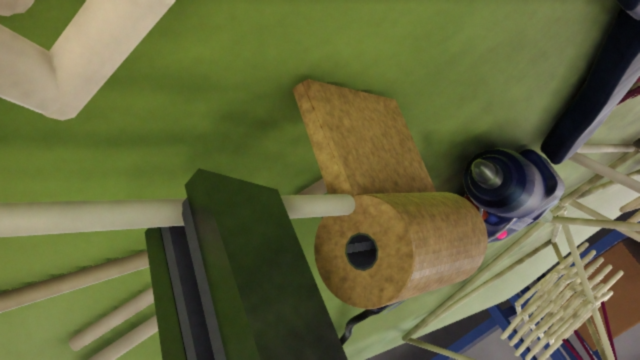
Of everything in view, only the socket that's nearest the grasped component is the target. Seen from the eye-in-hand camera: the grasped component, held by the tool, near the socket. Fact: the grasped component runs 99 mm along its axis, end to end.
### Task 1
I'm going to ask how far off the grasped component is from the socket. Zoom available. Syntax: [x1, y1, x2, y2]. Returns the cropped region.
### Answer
[200, 60, 440, 300]
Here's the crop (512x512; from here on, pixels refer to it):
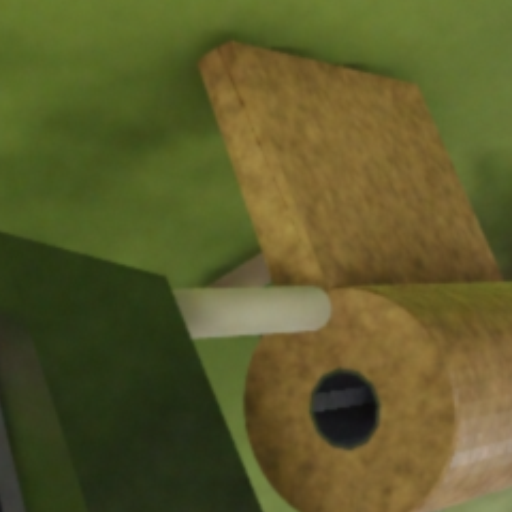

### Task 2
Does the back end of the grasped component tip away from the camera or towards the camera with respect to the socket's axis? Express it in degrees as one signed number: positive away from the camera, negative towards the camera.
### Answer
6

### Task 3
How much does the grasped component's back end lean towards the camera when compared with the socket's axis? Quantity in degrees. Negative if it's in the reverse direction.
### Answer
-6

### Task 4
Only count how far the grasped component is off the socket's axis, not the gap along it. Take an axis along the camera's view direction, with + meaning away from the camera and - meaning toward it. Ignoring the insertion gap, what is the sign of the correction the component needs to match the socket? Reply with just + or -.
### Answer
-

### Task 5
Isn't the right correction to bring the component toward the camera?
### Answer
Yes
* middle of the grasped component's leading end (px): [316, 308]
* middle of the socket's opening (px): [344, 408]
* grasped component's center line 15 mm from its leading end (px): [215, 312]
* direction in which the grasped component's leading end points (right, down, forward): [0.62, 0.00, 0.78]
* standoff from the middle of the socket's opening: 1.7 mm
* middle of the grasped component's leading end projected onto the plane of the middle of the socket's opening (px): [325, 307]
